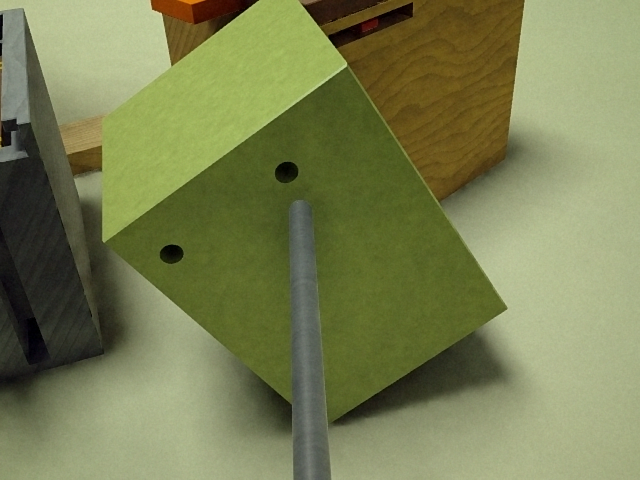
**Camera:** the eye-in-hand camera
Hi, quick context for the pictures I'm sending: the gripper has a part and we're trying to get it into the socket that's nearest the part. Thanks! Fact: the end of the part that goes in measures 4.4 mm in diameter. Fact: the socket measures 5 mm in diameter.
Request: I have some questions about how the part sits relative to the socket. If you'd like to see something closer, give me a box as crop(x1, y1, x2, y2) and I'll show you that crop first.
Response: crop(220, 140, 410, 330)
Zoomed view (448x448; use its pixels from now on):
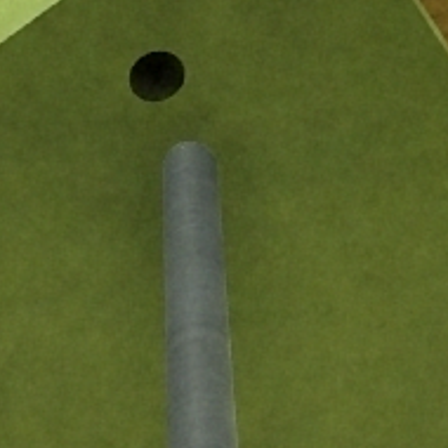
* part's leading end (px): (189, 155)
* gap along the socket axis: 1.26 cm
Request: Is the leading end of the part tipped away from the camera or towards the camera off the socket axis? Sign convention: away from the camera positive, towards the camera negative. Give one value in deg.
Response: +7
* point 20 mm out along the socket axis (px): (210, 200)
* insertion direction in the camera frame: [-0.25, -0.56, 0.79]
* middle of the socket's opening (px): (157, 76)
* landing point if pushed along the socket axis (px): (157, 80)
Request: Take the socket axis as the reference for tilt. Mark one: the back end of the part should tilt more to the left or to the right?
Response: right
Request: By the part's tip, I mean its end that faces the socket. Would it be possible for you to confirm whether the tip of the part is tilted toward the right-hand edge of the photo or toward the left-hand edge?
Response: It is tilted toward the right-hand edge.
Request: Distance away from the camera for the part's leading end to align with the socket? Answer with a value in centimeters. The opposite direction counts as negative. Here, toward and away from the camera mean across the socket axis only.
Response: -0.04
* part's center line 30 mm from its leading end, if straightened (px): (290, 386)
